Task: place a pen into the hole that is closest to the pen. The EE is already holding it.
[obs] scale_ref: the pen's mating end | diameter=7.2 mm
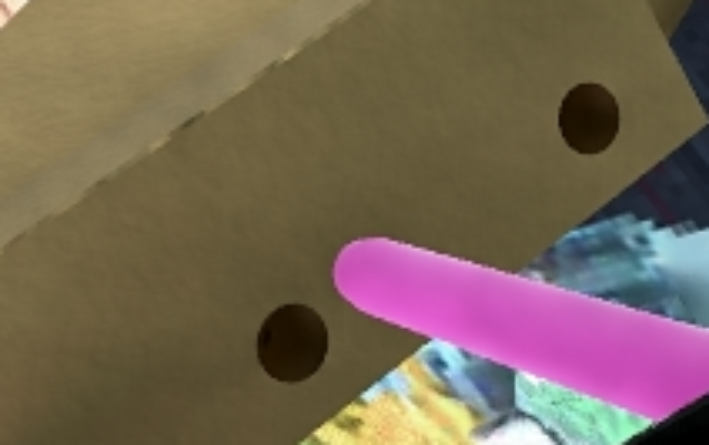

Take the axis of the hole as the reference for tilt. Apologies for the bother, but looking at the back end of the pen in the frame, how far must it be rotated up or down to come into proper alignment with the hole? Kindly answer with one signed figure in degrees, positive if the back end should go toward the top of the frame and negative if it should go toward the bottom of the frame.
+3°

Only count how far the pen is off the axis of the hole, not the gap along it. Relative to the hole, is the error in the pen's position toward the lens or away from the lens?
Toward the lens

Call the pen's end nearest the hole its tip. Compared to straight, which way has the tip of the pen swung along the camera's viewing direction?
Away from the camera

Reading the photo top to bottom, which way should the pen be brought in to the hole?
Toward the bottom

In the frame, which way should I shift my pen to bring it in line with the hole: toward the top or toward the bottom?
bottom
